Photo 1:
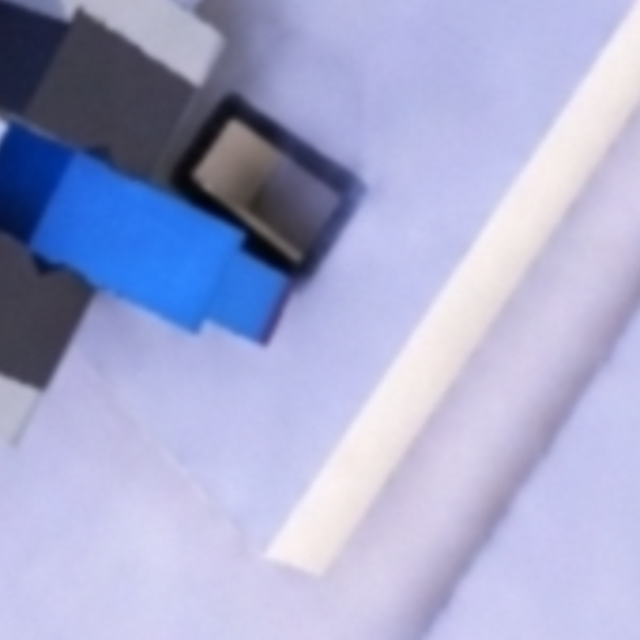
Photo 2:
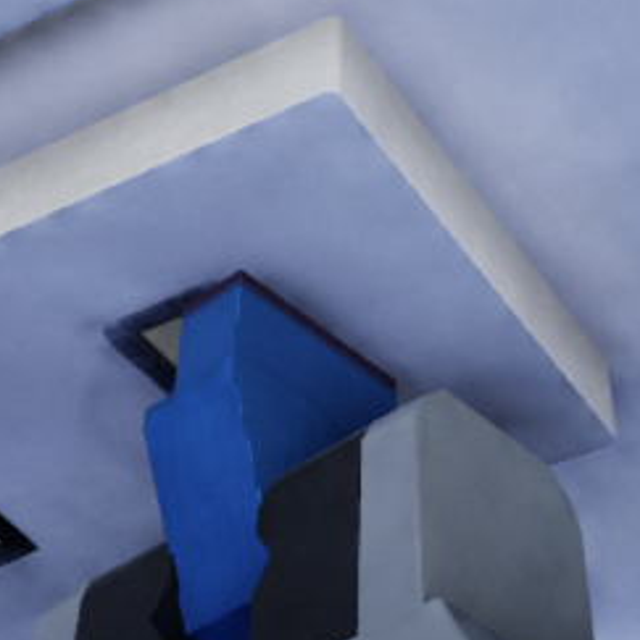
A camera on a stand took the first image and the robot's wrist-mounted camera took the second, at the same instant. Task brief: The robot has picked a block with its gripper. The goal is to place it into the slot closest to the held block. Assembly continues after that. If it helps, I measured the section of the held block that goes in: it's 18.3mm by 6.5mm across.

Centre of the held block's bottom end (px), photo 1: [215, 281]
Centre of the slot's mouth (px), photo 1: [261, 185]
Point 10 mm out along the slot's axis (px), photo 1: [199, 146]
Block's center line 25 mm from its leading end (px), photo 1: [30, 188]
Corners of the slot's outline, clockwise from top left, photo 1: [228, 113], [343, 197], [297, 264], [186, 174]
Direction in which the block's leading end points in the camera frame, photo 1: [0.59, 0.46, 0.67]
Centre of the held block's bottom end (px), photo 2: [292, 344]
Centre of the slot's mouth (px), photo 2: [236, 384]
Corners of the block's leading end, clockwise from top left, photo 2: [182, 306], [240, 268], [397, 381], [339, 414]
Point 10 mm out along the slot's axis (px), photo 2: [229, 481]
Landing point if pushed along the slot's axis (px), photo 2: [293, 307]
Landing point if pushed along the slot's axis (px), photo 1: [240, 295]
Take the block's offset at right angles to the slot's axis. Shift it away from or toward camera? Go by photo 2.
Away
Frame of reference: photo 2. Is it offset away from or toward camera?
Toward
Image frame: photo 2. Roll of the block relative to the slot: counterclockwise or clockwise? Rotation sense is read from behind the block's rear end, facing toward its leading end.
Counterclockwise
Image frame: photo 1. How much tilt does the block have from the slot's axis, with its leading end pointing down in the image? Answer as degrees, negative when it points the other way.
-1
